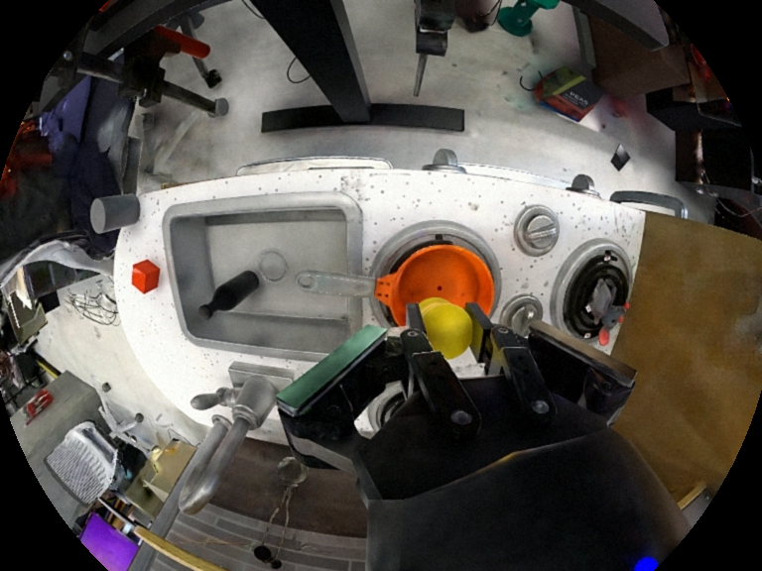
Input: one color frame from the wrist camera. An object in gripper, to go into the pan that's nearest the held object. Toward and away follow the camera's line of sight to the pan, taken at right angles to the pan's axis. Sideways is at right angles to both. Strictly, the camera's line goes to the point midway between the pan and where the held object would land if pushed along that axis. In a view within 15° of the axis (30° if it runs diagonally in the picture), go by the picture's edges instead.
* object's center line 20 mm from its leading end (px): (439, 326)
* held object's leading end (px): (434, 321)
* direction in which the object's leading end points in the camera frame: [0.03, -0.03, 1.00]
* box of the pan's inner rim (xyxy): [392, 248, 490, 341]
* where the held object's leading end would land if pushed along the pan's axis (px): (428, 303)
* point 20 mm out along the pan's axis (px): (447, 307)
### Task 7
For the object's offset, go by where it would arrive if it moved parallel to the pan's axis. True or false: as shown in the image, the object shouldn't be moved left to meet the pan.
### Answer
True
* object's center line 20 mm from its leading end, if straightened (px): (438, 335)
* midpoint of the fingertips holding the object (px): (440, 316)
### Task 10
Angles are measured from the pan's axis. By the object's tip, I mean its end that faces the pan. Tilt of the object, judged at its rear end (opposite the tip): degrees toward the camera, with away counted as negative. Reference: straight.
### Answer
16°
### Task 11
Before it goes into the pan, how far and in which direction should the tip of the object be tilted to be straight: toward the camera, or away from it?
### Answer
16° toward the camera
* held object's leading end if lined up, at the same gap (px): (451, 315)
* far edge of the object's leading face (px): (443, 342)
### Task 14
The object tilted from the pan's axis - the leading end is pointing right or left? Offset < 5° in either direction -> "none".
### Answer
left
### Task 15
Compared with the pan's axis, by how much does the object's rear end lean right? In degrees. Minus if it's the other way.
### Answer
+8
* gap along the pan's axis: 34 mm
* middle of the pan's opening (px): (443, 298)
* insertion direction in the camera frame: [0.04, -0.32, 0.95]
